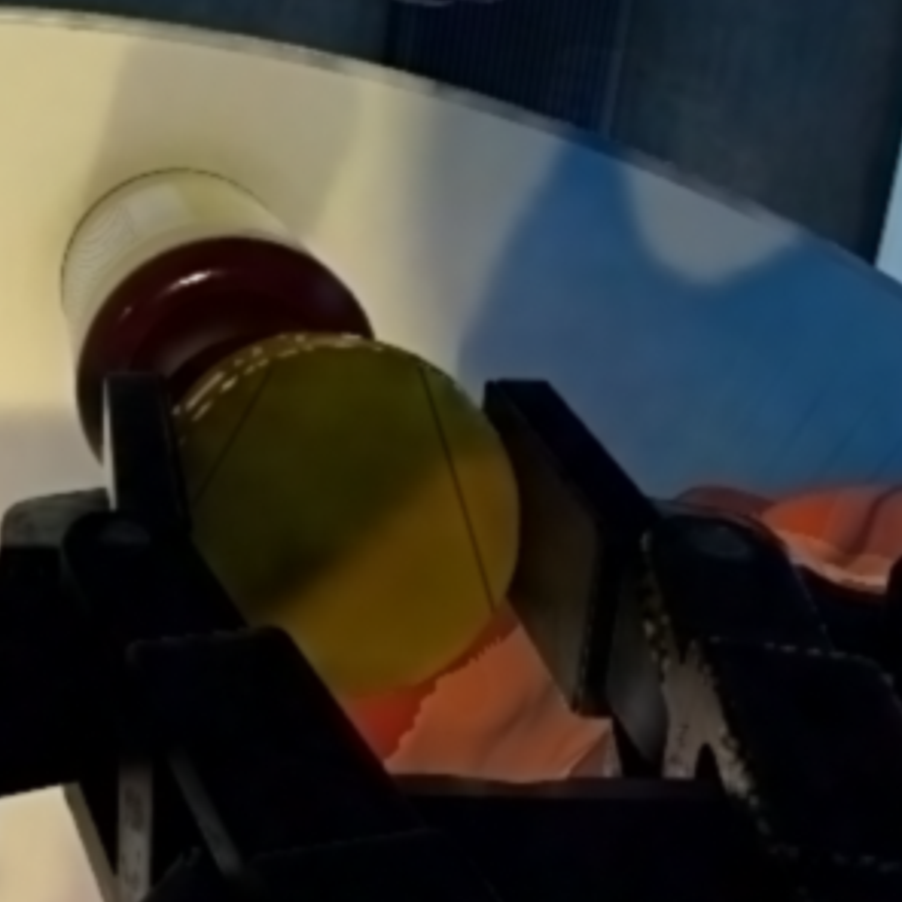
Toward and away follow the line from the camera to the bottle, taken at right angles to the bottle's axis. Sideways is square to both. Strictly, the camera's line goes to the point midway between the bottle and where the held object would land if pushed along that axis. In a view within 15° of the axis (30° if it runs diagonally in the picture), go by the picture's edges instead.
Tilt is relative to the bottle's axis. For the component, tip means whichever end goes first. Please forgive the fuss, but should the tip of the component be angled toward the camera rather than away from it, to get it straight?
Yes

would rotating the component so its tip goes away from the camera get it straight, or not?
no

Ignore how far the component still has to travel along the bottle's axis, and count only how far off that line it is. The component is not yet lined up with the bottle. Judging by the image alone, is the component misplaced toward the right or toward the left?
Toward the right

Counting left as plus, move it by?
3.5 mm

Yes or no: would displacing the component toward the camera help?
No

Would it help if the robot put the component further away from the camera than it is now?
Yes

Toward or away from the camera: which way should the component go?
Away from the camera
